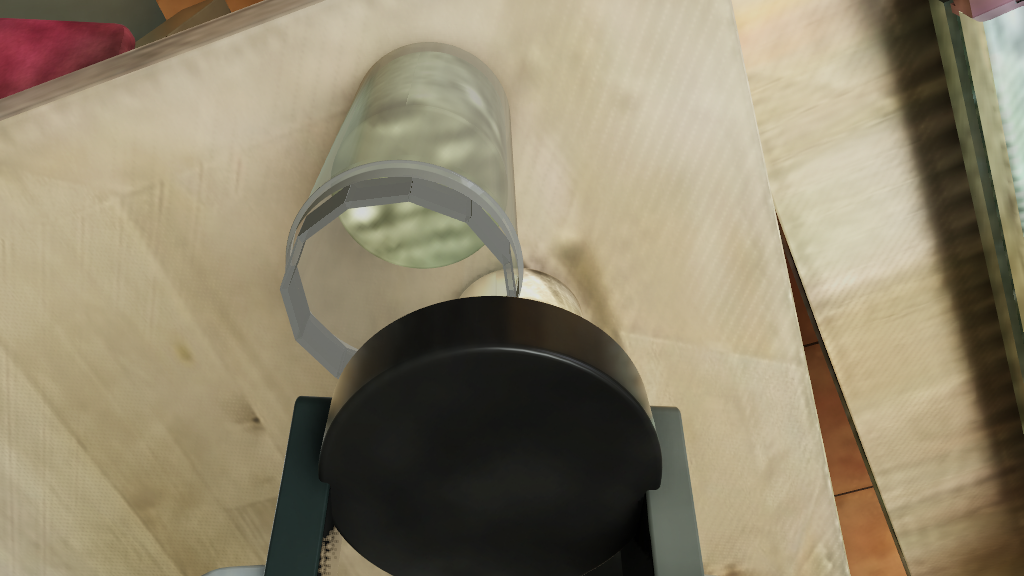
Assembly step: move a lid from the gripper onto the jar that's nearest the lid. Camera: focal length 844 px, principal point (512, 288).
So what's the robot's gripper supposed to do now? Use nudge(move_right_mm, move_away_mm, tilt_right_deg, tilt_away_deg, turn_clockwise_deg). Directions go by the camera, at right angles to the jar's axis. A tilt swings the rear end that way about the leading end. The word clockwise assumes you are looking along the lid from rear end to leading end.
nudge(-17.3, -2.4, -1, -1, 0)
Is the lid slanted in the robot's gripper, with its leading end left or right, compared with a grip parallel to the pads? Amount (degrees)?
0°
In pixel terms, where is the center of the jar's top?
(400, 302)
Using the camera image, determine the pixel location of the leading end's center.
(490, 428)
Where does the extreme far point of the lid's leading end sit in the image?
(475, 538)
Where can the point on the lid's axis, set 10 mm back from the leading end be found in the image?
(491, 473)
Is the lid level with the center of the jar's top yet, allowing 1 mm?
no
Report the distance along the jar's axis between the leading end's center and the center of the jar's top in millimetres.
31 mm
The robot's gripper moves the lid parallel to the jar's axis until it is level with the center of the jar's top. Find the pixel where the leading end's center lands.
(490, 321)
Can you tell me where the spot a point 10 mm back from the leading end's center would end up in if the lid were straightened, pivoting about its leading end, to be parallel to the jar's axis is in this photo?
(490, 472)
